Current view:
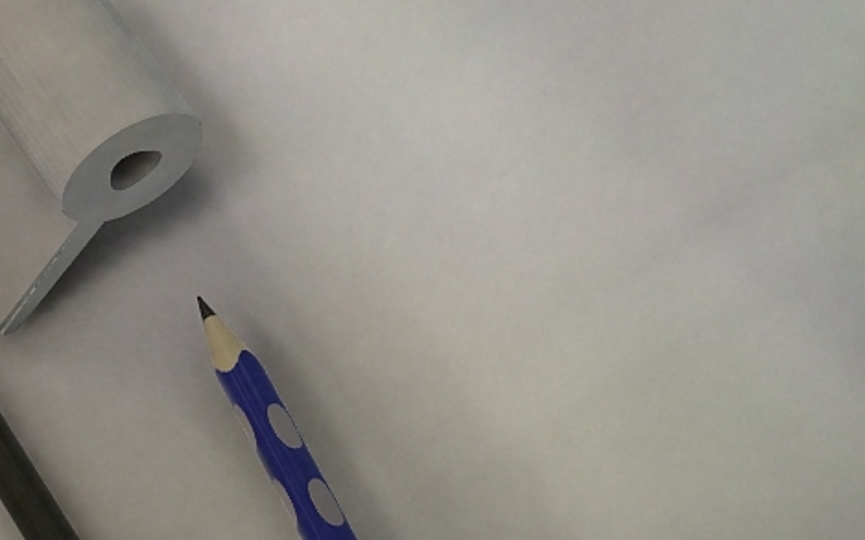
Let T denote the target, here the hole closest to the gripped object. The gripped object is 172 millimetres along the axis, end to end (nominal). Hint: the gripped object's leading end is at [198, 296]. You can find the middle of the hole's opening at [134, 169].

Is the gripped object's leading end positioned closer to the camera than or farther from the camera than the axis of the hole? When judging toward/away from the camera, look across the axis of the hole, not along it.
Farther
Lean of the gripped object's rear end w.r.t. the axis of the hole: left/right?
Left
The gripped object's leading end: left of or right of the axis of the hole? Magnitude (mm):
Left, 3.4 mm
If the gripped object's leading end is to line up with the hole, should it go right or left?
Right
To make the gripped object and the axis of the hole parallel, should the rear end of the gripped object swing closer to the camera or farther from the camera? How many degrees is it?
Farther, 5°
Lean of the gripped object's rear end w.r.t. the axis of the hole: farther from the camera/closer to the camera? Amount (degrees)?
Closer, 5°
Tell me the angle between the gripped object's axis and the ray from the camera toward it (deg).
62°
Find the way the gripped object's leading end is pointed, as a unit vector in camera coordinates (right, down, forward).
[-0.50, -0.74, 0.45]
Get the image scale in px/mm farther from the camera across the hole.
3.0
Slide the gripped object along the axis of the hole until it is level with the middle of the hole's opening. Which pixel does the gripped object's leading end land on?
[129, 199]
